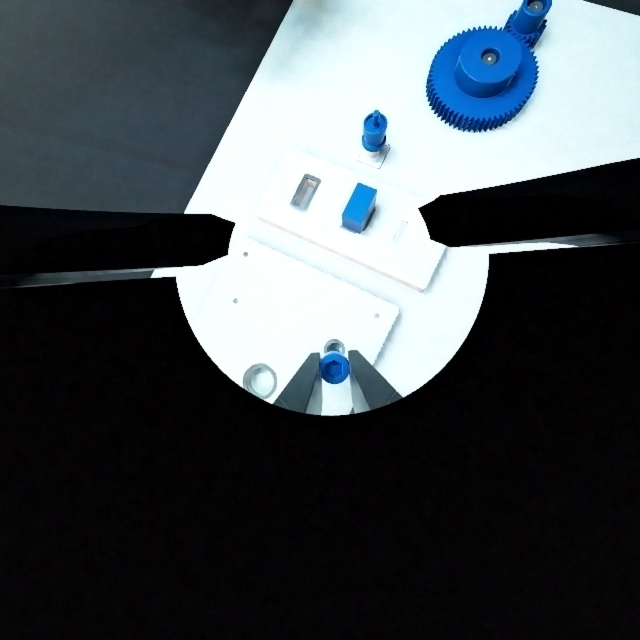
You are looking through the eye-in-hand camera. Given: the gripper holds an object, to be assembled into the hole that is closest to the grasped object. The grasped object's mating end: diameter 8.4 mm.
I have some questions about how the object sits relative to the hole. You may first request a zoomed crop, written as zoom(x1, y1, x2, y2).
zoom(290, 310, 390, 410)
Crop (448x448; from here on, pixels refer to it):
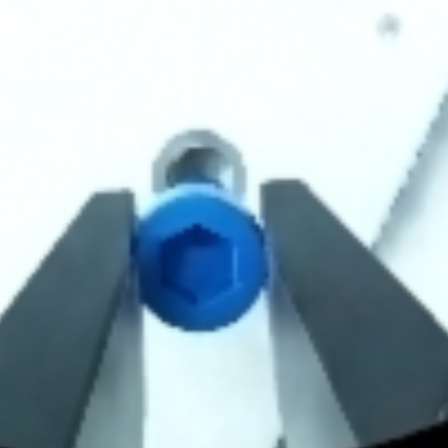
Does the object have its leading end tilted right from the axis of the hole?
No
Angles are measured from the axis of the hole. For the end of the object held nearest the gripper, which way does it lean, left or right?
right
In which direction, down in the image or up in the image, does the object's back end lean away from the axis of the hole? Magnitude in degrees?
7 degrees down
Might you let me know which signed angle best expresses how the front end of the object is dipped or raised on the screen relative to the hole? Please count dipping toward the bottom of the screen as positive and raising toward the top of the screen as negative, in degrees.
-7°
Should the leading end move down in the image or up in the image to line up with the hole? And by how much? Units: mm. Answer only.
3.5 mm up
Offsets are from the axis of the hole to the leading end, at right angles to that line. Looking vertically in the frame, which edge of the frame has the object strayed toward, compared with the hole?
The bottom edge
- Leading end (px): (199, 212)
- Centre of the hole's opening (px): (199, 178)
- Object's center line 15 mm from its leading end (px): (198, 234)
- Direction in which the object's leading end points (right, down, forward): [0.05, -0.02, 1.00]
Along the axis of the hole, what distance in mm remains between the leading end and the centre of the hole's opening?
Can't tell exactly when looking along the axis: about 14 to 32 mm. A look from the side would settle it.
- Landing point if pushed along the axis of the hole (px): (211, 204)
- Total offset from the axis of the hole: 3.8 mm
